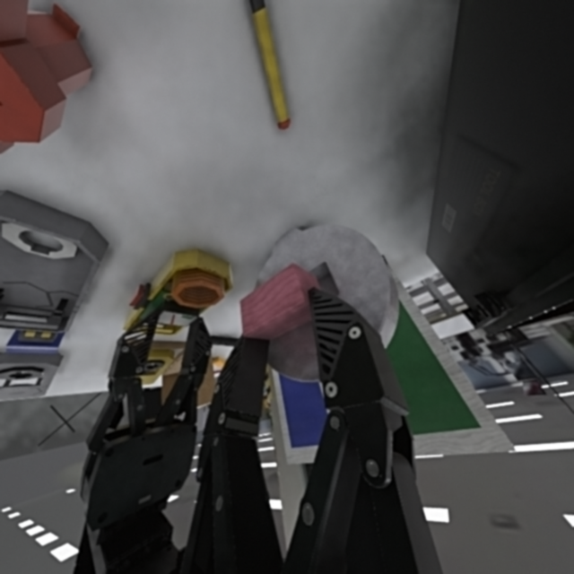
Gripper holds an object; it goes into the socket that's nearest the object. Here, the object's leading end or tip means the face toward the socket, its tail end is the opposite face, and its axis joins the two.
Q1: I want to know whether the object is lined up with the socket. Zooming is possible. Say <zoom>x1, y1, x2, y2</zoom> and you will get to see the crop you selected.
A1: <zoom>240, 210, 410, 380</zoom>
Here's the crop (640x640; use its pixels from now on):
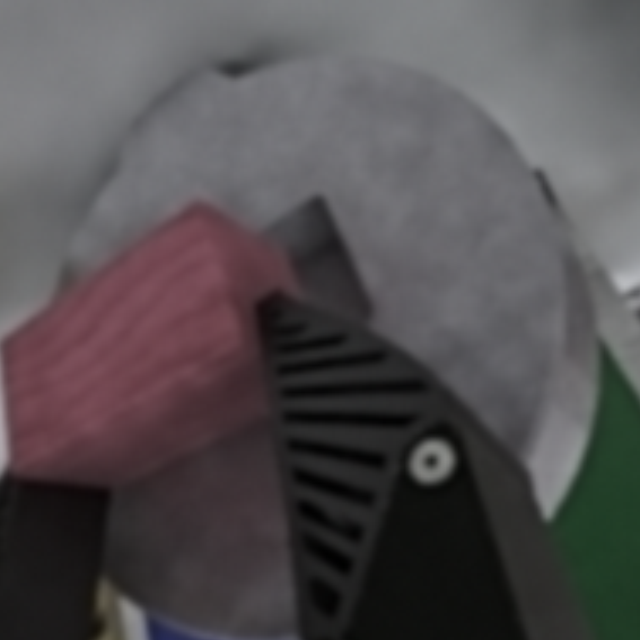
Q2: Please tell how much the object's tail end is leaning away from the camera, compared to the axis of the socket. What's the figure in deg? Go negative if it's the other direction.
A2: 0
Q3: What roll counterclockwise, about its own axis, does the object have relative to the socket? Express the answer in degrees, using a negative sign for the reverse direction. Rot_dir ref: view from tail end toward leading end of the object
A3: 0
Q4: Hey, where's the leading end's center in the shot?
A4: (198, 374)
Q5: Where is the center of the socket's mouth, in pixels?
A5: (231, 317)
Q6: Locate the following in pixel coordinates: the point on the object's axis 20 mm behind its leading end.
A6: (143, 356)
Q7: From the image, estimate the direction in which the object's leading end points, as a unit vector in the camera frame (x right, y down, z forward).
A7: [0.63, 0.29, 0.72]
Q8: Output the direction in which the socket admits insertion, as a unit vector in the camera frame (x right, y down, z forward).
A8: [0.62, 0.30, 0.72]
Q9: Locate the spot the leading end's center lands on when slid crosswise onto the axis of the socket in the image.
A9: (224, 313)
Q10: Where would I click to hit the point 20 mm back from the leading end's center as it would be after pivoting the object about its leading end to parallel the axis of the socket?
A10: (143, 355)
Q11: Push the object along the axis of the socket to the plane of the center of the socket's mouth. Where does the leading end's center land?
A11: (206, 377)
